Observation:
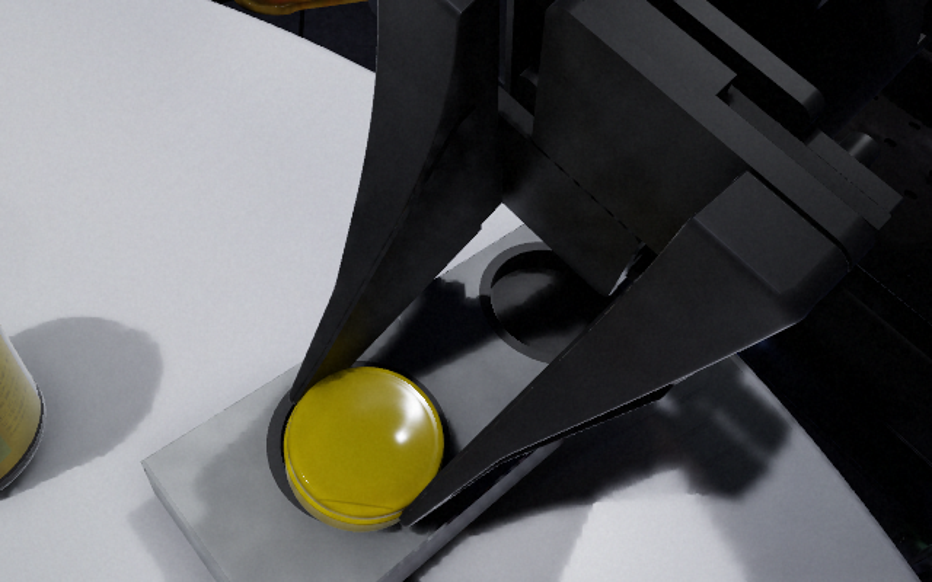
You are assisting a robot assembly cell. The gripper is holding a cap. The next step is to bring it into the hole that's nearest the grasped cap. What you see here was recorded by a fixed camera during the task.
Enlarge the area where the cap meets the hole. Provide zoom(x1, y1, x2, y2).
zoom(160, 262, 480, 582)
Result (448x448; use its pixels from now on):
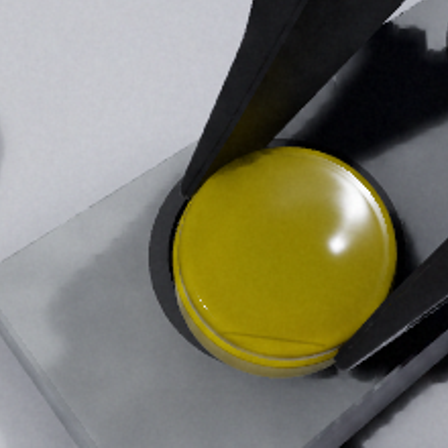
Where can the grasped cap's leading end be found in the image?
(281, 271)
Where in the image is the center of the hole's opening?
(279, 247)
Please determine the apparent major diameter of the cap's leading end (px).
210
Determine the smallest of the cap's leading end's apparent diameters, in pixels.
204
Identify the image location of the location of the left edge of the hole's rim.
(169, 238)
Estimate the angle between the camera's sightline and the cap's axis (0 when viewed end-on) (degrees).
18
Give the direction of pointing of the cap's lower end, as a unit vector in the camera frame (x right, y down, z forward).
[-0.22, 0.49, 0.85]
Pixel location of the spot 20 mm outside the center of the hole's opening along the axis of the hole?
(284, 198)
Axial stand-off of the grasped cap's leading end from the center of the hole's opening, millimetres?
4.0 mm
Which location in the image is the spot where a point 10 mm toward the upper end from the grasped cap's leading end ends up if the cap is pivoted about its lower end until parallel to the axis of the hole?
(284, 247)
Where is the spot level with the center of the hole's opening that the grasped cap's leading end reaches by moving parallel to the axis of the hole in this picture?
(280, 279)
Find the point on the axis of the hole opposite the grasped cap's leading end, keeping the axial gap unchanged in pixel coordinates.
(280, 238)
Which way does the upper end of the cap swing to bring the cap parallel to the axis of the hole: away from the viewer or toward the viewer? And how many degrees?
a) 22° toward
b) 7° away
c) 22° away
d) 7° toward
b
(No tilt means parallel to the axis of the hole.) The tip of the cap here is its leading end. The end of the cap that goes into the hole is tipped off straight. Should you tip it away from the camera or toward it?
toward
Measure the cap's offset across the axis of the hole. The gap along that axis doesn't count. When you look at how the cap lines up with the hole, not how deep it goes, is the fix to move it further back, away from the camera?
Yes
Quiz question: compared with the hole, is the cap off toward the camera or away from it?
Toward it
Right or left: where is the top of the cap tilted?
right
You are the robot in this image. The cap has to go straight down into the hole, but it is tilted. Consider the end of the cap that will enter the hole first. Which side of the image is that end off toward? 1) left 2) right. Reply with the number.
1
